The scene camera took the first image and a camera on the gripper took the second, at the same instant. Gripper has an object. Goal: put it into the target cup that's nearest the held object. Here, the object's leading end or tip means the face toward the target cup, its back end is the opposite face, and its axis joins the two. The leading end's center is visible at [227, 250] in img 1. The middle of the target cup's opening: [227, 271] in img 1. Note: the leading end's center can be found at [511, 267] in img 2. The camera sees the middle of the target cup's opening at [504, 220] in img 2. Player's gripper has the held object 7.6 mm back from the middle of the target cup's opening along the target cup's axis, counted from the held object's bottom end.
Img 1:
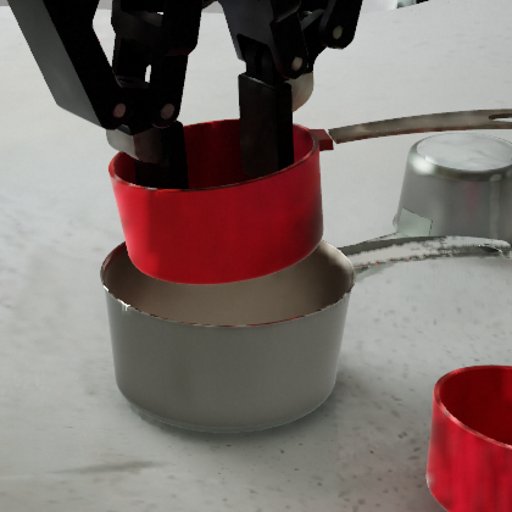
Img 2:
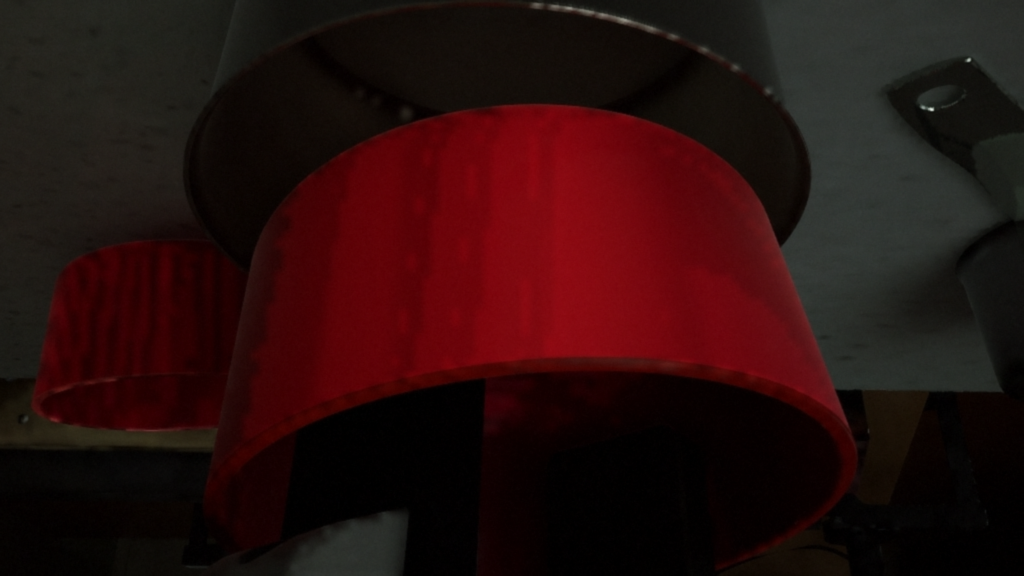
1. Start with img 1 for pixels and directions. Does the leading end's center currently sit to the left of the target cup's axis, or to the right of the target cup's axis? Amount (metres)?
0.0003 m left

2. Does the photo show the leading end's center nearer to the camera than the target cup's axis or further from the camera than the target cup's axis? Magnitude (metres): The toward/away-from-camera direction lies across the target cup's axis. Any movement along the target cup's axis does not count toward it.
0.0010 m further

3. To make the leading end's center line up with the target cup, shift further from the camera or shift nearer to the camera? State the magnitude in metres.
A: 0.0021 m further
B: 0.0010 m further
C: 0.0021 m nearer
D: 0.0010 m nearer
D

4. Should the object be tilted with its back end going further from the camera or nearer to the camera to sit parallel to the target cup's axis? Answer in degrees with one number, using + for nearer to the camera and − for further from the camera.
4

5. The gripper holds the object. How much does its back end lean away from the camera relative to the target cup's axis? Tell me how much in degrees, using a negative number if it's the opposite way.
4

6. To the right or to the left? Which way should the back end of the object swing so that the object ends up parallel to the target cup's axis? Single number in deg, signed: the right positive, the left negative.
8

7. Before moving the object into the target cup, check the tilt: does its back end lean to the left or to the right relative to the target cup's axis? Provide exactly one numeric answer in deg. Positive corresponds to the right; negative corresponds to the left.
-8
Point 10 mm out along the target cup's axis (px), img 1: [227, 245]
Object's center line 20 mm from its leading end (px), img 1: [220, 196]
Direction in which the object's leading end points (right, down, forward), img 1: [0.15, 0.91, 0.39]
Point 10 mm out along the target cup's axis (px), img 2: [504, 284]
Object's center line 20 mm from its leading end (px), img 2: [522, 397]
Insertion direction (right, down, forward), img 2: [0.00, -0.90, 0.44]
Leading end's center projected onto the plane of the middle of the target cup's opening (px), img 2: [511, 219]
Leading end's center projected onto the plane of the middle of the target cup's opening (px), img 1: [226, 270]
